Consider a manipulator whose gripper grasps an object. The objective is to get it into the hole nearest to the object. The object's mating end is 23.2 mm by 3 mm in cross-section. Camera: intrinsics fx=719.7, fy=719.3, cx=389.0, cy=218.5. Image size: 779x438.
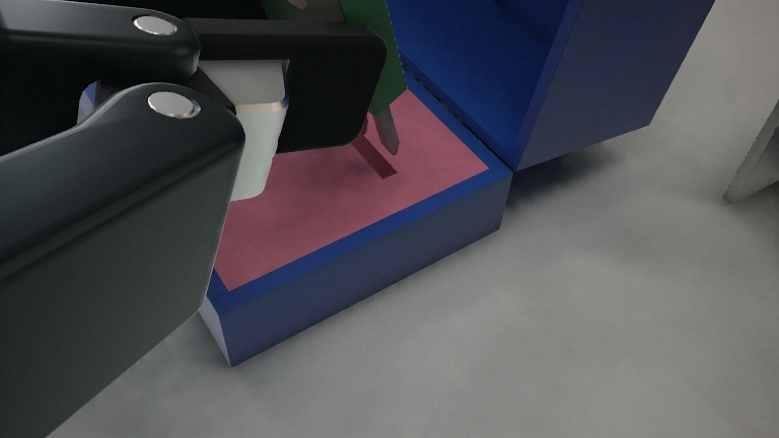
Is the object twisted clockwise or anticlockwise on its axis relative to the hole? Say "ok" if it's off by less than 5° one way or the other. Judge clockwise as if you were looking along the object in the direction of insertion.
Anticlockwise

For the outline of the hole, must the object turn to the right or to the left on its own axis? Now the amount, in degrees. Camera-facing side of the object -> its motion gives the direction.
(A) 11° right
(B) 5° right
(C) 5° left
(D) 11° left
D

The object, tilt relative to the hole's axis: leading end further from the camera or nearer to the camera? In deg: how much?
Further, 8°

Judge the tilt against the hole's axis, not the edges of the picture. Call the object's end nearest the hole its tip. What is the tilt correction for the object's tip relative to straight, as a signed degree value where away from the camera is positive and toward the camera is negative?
-8°

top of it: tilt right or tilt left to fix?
right

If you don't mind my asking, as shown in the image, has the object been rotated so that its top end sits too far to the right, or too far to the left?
Its top end sits 14° too far to the left.

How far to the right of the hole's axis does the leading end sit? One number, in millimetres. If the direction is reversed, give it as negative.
0.6
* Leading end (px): (363, 132)
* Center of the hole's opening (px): (360, 143)
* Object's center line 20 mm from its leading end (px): (341, 70)
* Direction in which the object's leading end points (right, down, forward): [0.19, 0.53, 0.82]
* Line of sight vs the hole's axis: 47°
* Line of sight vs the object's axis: 42°
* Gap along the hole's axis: 3.2 mm
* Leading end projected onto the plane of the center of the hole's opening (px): (363, 142)
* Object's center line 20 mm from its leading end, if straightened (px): (364, 60)
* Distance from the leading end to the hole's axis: 0.6 mm
